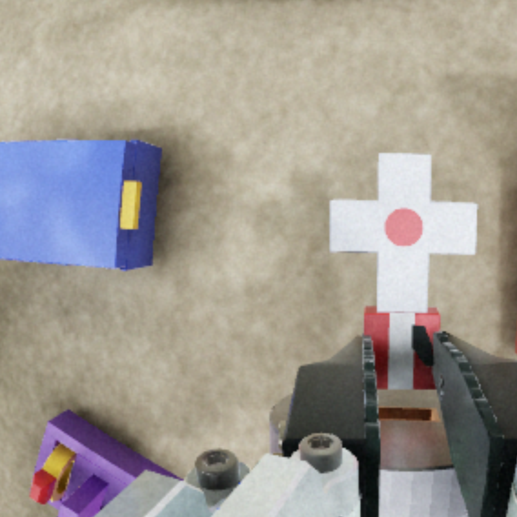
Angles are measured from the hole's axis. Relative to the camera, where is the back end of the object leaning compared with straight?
Toward the camera
